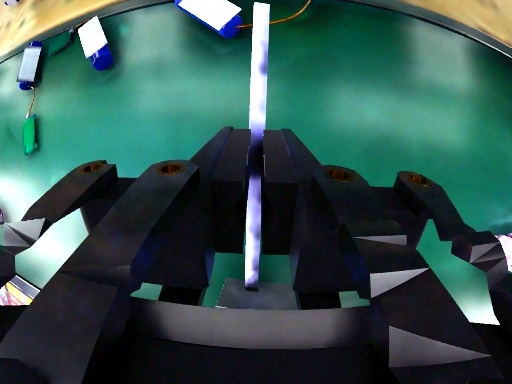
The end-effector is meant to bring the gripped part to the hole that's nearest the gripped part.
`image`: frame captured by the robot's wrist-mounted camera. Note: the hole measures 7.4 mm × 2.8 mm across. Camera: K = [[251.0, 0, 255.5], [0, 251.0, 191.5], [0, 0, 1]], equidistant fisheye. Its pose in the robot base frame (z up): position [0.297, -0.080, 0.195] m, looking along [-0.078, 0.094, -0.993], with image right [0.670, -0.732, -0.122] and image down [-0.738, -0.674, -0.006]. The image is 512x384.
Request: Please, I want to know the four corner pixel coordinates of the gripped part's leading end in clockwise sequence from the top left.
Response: (245, 285), (256, 283), (257, 286), (245, 287)

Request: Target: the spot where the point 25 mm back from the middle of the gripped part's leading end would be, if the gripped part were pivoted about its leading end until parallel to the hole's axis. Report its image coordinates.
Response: (252, 248)

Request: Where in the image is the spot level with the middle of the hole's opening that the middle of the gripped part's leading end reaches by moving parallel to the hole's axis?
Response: (251, 289)

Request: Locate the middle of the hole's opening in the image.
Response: (251, 289)

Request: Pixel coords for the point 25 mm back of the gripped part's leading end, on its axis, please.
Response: (252, 246)

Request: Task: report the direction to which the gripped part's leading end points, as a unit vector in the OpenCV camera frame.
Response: [-0.04, 0.95, 0.30]

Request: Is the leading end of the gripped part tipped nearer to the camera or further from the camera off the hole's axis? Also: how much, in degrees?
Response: 4 degrees nearer

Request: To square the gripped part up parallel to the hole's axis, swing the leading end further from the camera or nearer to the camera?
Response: further

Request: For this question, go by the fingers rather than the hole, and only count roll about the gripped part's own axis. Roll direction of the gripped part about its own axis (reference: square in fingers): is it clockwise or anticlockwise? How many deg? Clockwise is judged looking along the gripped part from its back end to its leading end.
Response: Unclear from this view: probably between 0 degrees and 29 degrees anticlockwise. I'd look again from closer, or from another side.

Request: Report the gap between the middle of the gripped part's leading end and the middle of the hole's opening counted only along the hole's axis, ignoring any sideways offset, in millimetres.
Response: 3

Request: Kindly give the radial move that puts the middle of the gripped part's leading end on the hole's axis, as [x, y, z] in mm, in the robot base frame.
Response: [0.1, -0.2, 0.2]

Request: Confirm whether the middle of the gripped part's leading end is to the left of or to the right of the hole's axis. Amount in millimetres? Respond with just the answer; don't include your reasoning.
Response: 0 mm

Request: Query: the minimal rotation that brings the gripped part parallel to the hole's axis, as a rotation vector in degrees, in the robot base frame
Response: [3, -3, 0]

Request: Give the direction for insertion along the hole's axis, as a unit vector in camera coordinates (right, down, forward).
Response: [-0.03, 0.93, 0.37]

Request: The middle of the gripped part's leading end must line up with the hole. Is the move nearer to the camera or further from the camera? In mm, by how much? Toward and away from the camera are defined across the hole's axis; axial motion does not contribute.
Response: 0 mm

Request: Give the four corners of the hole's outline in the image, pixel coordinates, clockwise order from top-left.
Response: (245, 286), (258, 288), (258, 291), (244, 290)

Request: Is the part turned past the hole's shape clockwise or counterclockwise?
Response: counterclockwise

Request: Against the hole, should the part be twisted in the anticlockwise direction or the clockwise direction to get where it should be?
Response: clockwise

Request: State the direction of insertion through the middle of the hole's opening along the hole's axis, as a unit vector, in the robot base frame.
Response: [-0.74, -0.57, -0.37]

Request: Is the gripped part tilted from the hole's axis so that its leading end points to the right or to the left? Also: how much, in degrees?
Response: 0 degrees

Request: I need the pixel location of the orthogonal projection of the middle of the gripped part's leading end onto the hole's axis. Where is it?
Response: (251, 285)

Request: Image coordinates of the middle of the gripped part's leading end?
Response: (251, 285)
